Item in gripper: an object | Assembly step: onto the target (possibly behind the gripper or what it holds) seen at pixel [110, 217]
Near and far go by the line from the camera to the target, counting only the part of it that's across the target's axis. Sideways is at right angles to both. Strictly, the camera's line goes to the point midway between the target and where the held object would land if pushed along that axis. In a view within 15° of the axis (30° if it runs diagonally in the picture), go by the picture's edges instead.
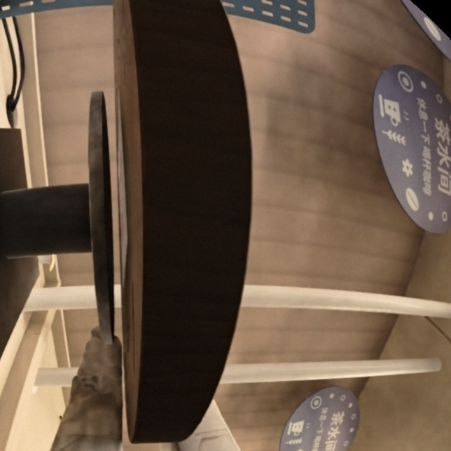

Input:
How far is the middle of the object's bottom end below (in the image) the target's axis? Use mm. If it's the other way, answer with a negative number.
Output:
-6.0

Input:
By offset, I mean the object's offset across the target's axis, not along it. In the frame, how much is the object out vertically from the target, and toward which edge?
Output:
6.0 mm, toward the top edge

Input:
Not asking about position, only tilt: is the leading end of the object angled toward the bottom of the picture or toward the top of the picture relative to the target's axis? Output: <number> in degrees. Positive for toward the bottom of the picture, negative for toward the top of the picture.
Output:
0

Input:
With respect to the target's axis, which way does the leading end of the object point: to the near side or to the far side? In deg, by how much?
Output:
1° to the near side
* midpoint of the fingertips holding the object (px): [134, 335]
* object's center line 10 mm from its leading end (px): [155, 197]
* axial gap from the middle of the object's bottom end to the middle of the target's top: 3.6 mm
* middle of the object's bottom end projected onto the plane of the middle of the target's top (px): [109, 198]
